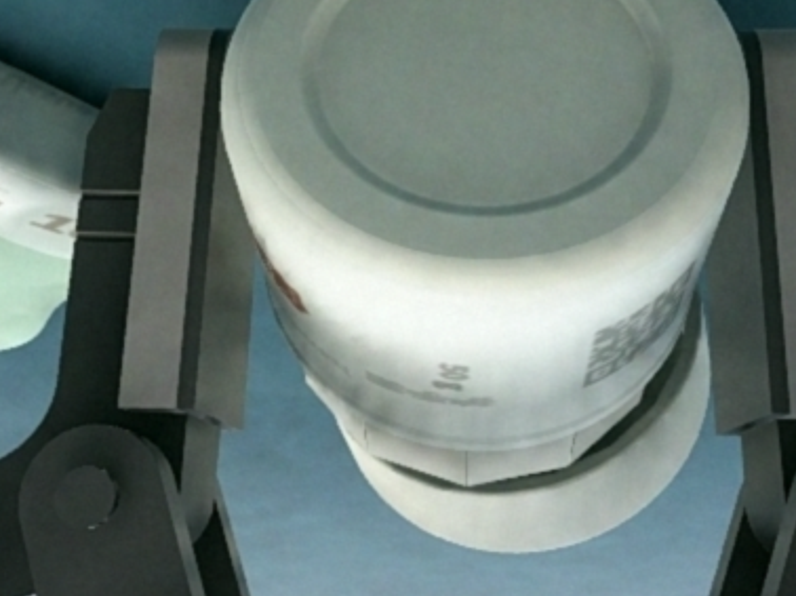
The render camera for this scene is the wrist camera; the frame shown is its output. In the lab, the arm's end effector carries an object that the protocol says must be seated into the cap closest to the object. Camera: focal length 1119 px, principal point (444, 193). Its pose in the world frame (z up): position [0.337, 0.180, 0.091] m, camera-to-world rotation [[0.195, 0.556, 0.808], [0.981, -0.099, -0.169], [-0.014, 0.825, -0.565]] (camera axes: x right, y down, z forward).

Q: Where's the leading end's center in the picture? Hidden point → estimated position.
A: (477, 306)
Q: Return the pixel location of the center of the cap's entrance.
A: (502, 310)
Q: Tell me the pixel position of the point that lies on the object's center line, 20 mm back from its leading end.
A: (479, 224)
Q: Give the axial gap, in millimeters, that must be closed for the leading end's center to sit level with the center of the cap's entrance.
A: 6.4 mm
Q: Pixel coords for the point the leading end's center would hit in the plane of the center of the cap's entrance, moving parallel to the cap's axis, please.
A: (485, 331)
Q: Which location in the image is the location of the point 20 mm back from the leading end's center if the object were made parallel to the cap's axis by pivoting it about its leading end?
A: (446, 215)
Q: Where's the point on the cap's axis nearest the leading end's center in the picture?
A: (494, 284)
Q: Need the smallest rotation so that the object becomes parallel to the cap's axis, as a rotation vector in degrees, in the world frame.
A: [-1, -4, 11]
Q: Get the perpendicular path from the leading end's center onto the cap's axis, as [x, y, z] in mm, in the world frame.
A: [0.1, 2.3, -3.1]
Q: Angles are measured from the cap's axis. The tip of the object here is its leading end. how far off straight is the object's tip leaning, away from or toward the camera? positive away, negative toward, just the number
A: +7°
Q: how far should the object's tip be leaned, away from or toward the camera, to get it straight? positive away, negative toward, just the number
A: -7°
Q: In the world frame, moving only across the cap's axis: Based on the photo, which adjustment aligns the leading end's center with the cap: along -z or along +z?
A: -z
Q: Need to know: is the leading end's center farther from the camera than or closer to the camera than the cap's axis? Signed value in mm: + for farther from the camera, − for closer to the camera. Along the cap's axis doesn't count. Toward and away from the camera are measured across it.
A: -2.4
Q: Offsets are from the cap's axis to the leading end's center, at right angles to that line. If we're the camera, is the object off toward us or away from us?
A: toward us
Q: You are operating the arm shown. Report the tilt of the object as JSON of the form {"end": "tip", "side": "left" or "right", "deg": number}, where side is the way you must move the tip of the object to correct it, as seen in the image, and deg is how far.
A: {"end": "tip", "side": "right", "deg": 9}
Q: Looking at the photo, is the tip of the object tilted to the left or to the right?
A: To the left.
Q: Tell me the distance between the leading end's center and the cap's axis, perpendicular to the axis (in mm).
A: 3.8
